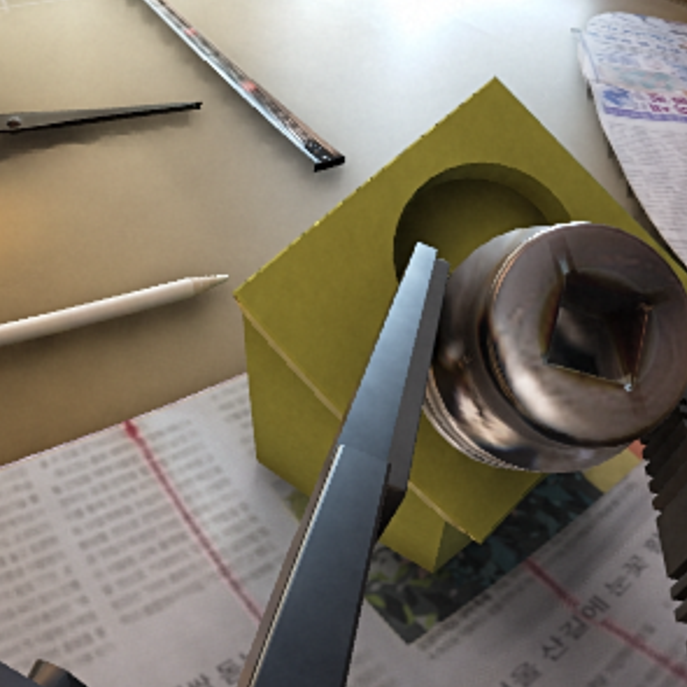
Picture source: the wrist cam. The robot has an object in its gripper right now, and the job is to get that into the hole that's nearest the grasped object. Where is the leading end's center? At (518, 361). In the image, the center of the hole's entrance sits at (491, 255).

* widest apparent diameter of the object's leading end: 216 px
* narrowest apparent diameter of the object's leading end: 205 px

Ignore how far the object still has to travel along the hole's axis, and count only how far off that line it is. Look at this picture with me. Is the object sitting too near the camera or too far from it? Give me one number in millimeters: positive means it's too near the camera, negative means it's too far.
+12.0 mm

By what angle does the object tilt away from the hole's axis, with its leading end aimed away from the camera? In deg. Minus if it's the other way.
-1

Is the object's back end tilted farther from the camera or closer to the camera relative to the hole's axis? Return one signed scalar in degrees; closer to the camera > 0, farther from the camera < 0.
-1
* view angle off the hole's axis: 20°

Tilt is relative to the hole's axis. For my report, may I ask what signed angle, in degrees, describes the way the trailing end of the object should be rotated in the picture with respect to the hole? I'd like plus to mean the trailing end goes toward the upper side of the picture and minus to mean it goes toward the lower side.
-2°

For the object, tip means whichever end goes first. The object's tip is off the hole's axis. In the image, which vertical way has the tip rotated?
Down
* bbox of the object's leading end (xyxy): [409, 256, 618, 469]
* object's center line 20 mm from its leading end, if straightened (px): (555, 352)
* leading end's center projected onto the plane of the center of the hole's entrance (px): (492, 367)
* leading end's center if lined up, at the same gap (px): (516, 235)
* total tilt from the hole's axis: 2°
